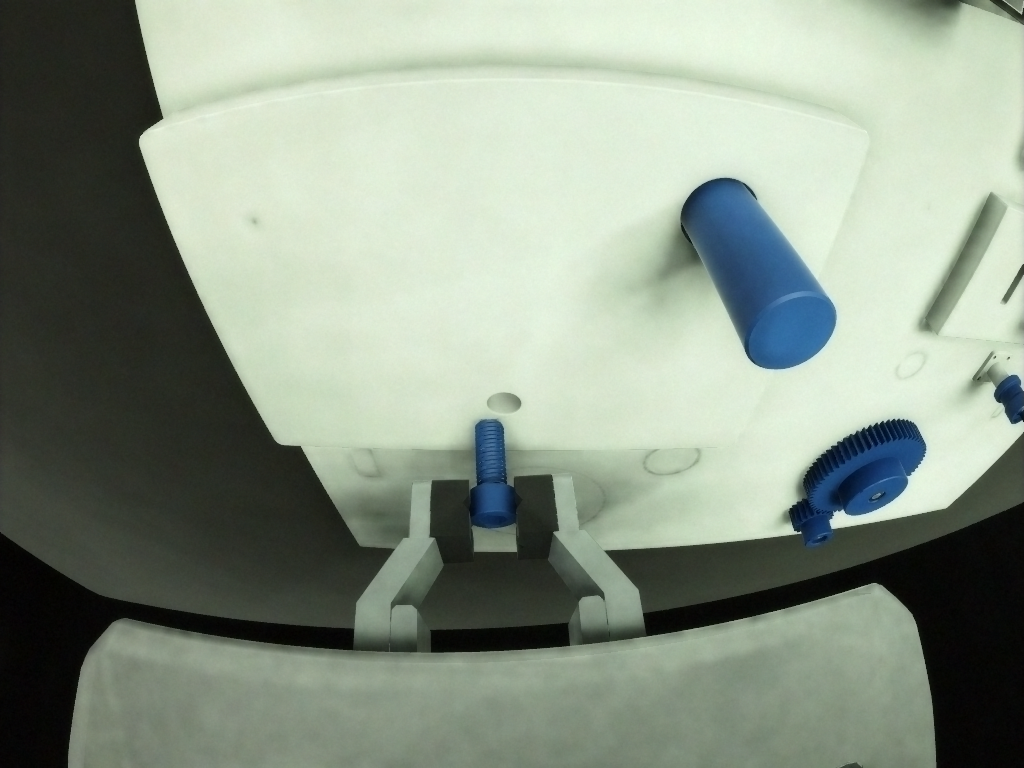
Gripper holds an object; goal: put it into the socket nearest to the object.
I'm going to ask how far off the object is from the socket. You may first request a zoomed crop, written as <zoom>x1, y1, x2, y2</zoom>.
<zoom>400, 390, 580, 570</zoom>
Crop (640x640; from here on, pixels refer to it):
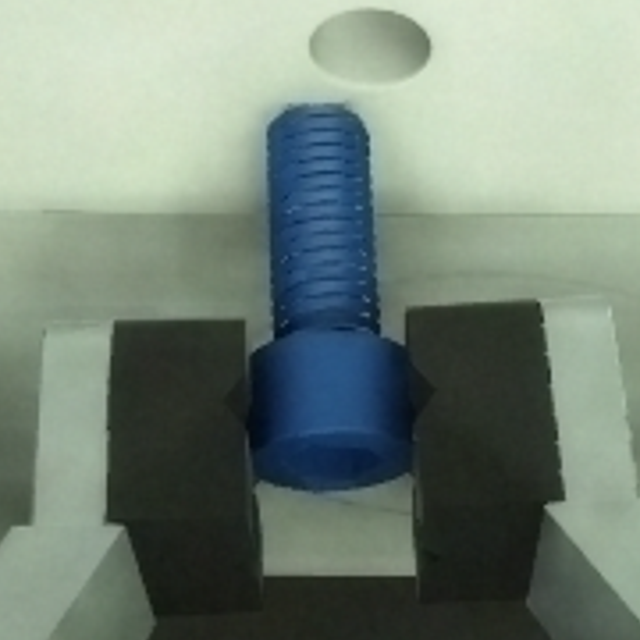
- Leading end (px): x=317, y=130
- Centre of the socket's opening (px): x=369, y=51
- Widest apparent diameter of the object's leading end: 102 px
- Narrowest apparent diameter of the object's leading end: 53 px
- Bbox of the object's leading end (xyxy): [266, 103, 368, 156]
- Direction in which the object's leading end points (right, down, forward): [-0.07, -0.81, 0.59]
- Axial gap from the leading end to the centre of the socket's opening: 1.1 mm
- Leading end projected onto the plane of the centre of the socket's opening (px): x=318, y=119

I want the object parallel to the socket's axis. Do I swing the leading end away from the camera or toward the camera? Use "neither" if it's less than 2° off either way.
Away

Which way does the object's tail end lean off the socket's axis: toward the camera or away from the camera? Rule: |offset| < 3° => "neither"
Away

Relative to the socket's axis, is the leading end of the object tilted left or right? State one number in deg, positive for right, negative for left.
-4

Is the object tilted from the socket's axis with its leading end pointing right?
No

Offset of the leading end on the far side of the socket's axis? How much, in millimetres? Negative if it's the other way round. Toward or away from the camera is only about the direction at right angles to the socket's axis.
8.7

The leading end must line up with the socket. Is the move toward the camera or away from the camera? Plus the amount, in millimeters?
Toward, 8.7 mm
